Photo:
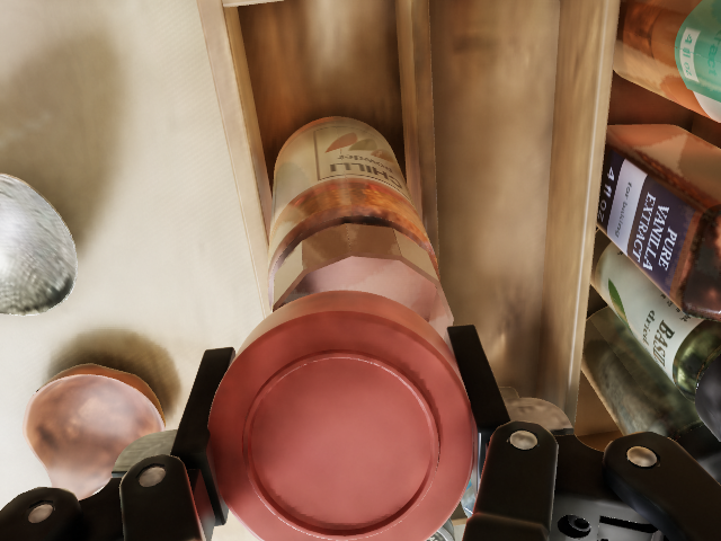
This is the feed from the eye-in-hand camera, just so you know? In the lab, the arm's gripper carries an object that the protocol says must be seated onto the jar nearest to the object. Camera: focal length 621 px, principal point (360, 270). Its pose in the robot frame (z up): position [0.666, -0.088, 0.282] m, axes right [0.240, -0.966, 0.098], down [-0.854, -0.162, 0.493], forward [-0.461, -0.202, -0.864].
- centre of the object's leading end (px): (344, 409)
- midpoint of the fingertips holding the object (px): (343, 360)
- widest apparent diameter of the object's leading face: 242 px
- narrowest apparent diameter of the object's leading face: 232 px
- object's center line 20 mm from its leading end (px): (341, 445)
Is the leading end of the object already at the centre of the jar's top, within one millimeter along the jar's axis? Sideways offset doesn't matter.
no
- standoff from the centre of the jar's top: 26.6 mm
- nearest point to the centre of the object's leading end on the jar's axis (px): (373, 399)
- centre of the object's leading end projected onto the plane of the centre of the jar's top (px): (337, 341)
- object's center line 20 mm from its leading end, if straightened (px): (352, 476)
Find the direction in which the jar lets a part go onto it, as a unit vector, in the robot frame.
[0.00, 0.00, -1.00]
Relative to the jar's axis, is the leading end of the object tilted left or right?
right
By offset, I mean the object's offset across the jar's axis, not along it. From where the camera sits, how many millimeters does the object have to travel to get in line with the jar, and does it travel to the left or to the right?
6.9 mm, to the right
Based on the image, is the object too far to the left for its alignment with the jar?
Yes
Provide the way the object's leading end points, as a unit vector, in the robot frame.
[-0.33, -0.19, -0.92]
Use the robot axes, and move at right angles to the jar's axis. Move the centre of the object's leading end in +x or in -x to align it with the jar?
+x
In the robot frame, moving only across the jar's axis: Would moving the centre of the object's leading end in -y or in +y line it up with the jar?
-y
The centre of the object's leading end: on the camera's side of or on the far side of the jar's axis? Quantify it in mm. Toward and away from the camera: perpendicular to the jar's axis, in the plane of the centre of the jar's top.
far side, 1.8 mm
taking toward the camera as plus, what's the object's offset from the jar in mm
-1.8 mm
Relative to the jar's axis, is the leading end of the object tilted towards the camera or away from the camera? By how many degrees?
away, 22°
